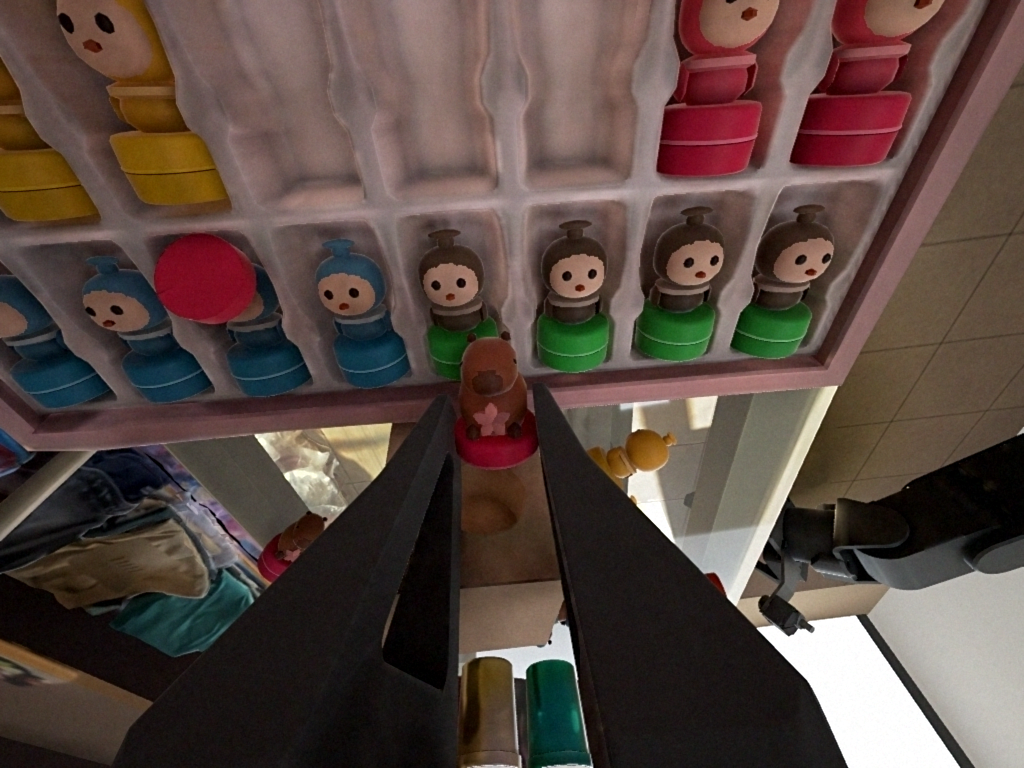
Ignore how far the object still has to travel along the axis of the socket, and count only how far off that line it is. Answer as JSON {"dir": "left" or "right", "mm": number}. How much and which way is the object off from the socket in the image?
{"dir": "right", "mm": 2.5}

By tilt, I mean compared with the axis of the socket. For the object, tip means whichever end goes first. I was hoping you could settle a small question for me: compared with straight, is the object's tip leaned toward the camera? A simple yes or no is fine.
Yes

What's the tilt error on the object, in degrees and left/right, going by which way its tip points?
9° right

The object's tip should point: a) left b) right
a
